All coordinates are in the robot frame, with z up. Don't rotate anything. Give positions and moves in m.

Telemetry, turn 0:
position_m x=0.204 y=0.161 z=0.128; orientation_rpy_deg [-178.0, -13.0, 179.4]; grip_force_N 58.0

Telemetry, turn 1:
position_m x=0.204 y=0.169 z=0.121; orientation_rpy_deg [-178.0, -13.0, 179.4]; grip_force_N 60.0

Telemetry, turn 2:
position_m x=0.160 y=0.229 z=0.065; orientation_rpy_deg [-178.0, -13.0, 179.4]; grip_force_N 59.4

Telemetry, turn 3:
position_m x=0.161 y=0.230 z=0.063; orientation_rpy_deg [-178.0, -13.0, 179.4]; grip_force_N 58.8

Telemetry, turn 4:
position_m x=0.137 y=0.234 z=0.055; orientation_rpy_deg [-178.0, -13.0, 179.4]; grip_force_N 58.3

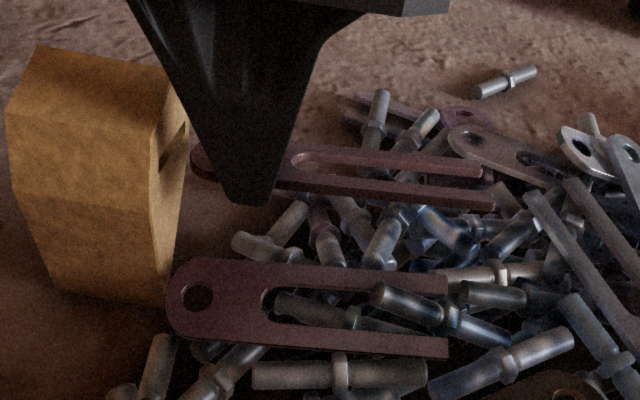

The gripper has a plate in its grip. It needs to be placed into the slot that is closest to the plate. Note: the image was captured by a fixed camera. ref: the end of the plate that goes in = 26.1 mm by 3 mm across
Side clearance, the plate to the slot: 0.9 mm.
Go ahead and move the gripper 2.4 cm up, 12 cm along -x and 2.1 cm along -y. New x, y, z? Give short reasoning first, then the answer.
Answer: Now at x=0.137 y=0.234 z=0.055
Move by x=-0.120 y=-0.021 z=0.024
x: 0.137 - 0.120 = 0.017
y: 0.234 - 0.021 = 0.213
z: 0.055 + 0.024 = 0.079
=> x=0.017 y=0.213 z=0.079
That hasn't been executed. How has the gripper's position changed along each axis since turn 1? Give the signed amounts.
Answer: x=-0.067 y=0.065 z=-0.066
